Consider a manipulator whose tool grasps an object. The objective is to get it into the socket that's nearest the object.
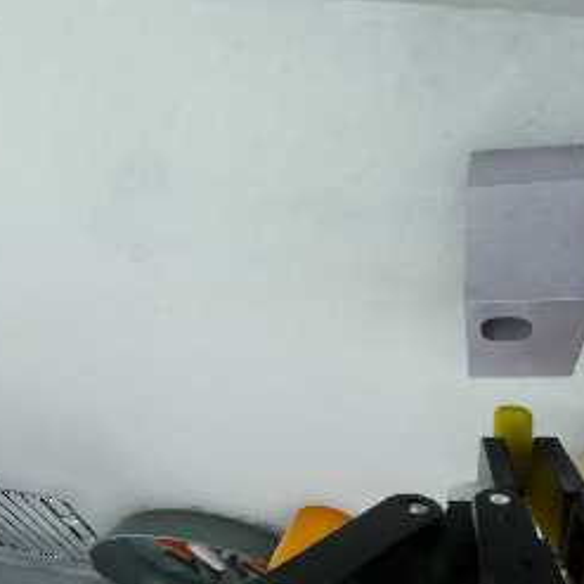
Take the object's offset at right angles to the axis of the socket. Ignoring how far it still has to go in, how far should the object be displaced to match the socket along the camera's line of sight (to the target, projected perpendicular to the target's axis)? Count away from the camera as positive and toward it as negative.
-6 mm
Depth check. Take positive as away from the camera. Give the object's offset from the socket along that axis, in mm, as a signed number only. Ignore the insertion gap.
+6
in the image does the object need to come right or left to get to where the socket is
left
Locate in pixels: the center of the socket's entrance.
x=505, y=329
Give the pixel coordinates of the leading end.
x=513, y=409
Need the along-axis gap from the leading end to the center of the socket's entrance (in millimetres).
26 mm
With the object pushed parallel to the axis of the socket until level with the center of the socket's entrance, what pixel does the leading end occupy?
x=511, y=338
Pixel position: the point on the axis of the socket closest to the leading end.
x=506, y=402
